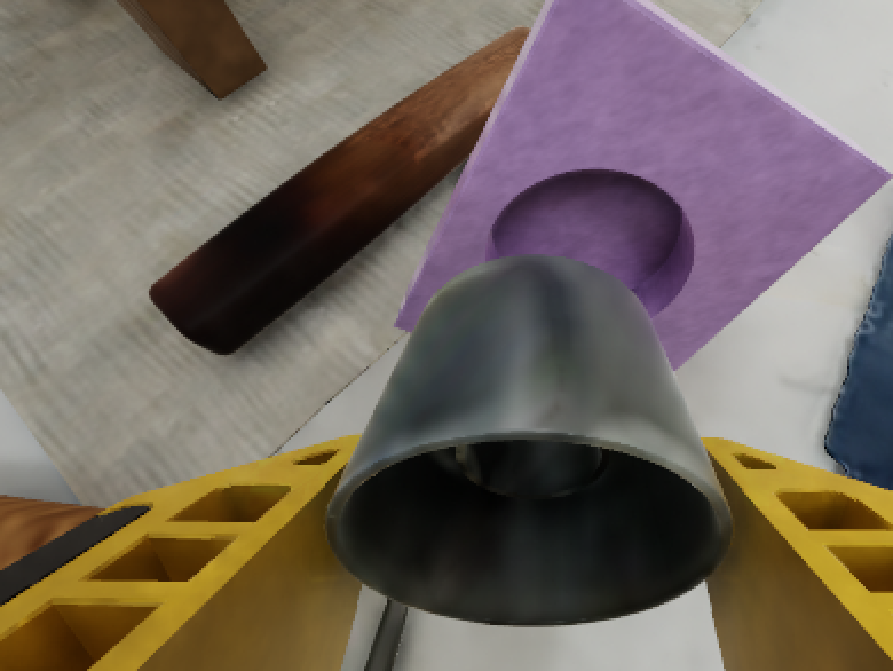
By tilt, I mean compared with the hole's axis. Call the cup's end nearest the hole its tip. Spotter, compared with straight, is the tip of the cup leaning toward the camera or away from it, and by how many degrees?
Away from the camera, 3°

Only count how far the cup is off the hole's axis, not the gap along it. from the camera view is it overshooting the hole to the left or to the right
to the left

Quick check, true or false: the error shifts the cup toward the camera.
True

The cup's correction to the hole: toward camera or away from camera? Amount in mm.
Away from camera, 4 mm.
